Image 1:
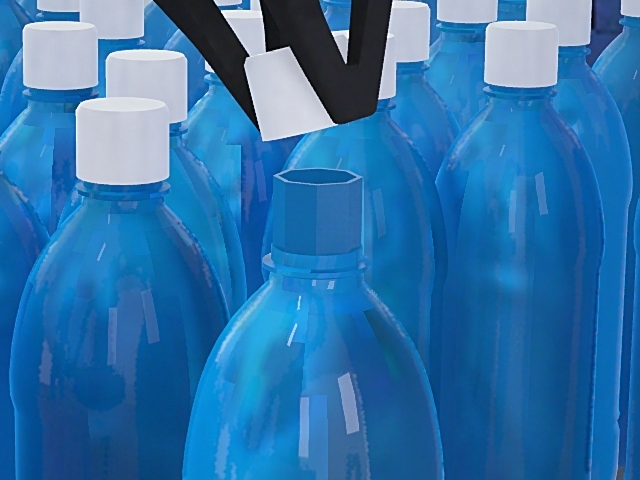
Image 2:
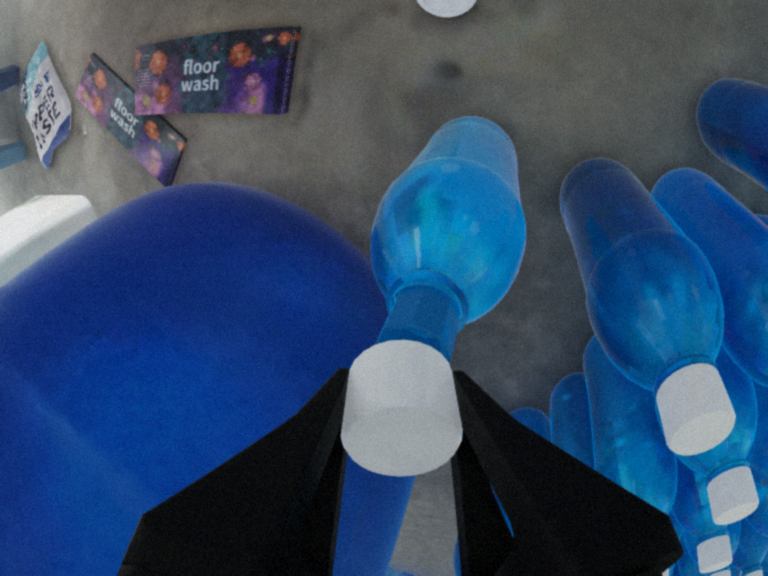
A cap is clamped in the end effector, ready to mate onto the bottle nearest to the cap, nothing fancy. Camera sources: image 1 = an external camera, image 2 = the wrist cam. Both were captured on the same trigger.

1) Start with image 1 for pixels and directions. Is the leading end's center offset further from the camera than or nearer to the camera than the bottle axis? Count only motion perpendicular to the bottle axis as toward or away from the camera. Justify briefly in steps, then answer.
Image 1: leading end at [314, 127], bottle at [317, 176]
Image 2: leading end at [400, 381], bottle at [412, 353]
Let g be the gap along the axis, d the offset away from image 1's camera, and s the offset to the right in image 1
s ≈ -1.1 mm
In image 1 it looks 13.7 mm out along the axis: 0.98 g + 0.2 d = 13.7
In image 2 it looks -0.6 mm across the axis (right is positive): 0.85 d - 0.52 s = -0.6
Solving: g = 14.3 mm, d = -1.4 mm
=> Nearer

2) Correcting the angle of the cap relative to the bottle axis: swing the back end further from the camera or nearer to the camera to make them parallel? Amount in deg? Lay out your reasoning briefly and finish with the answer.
If it were straight, the cap would be seen about 80° from end-on
It's seen about 87° from end-on
Its back end leans 87 - 80 = 7° further from the camera, so its leading end points nearer to the camera
=> 7° nearer

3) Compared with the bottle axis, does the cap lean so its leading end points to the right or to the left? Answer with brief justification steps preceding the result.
Leading end at [314, 127]
10 mm back along its center line: [306, 93]
If it were straight, that would be at [315, 93]
The difference has a component of 8.9 px to the left
At about 3.52 px/mm, that's 8.9 / 3.52 = 2.5 mm
Its back end leans asin(2.5 / 10) = 14° that way, so its leading end points to the right
=> Right
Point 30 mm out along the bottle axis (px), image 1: [319, 72]
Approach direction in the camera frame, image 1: [-0.02, 0.97, 0.23]
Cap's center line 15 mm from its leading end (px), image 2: [401, 419]
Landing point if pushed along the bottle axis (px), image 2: [411, 349]
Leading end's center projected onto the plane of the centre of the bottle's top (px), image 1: [314, 177]

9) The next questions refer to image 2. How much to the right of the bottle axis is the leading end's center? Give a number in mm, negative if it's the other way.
-0.6
